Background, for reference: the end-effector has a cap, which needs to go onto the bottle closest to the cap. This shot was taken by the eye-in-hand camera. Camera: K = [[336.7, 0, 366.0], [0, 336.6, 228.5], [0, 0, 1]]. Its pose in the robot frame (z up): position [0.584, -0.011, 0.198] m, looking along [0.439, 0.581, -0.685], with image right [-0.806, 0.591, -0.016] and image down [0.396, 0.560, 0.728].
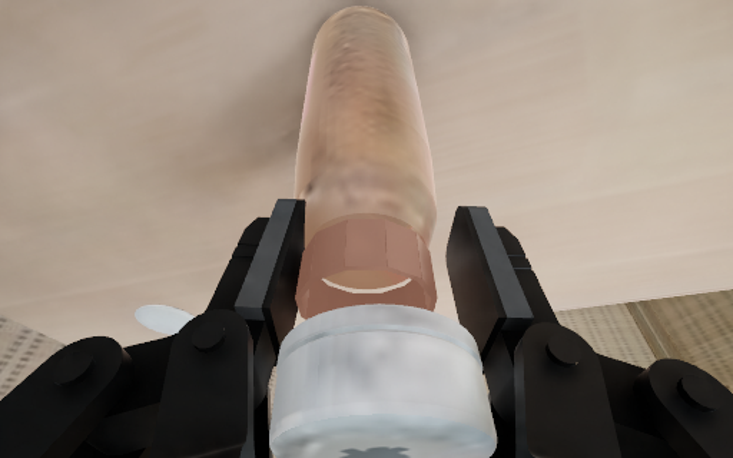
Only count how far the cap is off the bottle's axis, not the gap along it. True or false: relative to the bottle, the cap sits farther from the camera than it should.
False

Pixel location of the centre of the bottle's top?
(366,308)

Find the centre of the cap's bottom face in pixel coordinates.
(378,360)

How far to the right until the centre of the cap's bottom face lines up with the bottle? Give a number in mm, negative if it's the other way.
-2.8

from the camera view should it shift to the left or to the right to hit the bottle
to the left

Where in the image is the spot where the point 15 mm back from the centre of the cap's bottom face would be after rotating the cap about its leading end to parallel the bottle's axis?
(378,443)

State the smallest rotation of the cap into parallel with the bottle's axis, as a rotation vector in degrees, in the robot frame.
[-3, 3, 0]

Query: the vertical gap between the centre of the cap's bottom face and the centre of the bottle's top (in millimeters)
14.6 mm

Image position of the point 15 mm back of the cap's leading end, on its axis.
(379,441)

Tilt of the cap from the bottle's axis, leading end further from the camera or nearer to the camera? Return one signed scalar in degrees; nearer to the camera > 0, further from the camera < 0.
-4

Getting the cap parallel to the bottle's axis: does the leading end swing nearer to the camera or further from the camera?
Nearer

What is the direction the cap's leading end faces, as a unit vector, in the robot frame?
[0.05, 0.05, -1.00]

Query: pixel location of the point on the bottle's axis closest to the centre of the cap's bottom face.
(365,367)

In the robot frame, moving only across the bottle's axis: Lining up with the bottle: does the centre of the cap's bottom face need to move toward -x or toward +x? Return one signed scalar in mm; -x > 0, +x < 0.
-4.5

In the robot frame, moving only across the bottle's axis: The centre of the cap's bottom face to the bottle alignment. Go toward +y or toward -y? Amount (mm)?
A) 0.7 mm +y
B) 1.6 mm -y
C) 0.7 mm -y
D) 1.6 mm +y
D
